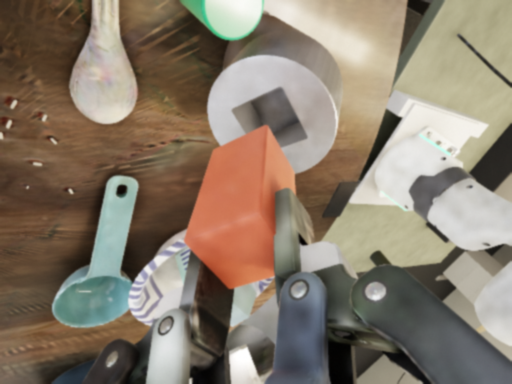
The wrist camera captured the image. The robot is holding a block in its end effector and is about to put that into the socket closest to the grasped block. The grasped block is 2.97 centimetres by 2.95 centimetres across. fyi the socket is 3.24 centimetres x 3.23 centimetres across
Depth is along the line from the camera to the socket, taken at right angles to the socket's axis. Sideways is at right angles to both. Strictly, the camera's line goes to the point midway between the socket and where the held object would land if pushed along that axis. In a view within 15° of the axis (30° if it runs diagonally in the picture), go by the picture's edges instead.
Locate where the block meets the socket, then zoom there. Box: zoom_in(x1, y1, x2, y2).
zoom_in(100, 20, 390, 310)
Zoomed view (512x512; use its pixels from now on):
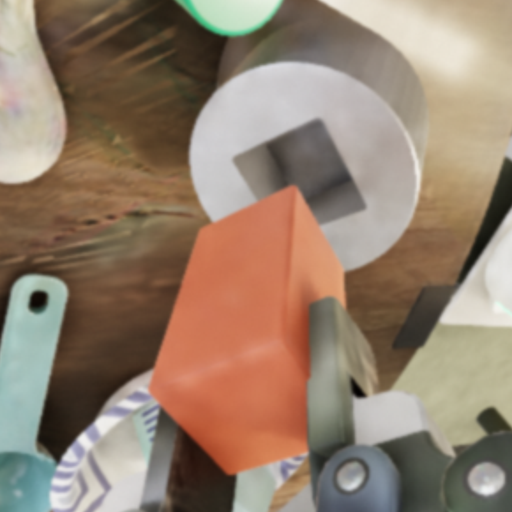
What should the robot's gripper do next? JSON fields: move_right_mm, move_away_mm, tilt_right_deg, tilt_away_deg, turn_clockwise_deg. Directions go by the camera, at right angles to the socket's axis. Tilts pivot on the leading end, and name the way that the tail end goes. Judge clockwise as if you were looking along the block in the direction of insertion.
{"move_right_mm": -1.0, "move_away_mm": -2.2, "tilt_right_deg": -9, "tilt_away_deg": 8, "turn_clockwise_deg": -1}
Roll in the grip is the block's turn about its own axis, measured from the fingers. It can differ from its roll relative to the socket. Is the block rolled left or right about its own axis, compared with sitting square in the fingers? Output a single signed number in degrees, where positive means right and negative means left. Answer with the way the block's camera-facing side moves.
0
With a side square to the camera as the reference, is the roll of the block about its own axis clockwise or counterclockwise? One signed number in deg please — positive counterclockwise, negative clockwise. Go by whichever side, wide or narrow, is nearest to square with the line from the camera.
35
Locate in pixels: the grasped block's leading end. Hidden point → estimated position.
[272, 248]
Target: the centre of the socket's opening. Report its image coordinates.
[299, 183]
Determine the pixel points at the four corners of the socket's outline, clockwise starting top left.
[230, 157], [320, 116], [368, 208], [281, 239]
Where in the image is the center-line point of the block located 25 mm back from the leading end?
[265, 305]
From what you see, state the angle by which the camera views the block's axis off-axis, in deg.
33
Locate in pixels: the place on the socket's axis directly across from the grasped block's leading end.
[271, 241]
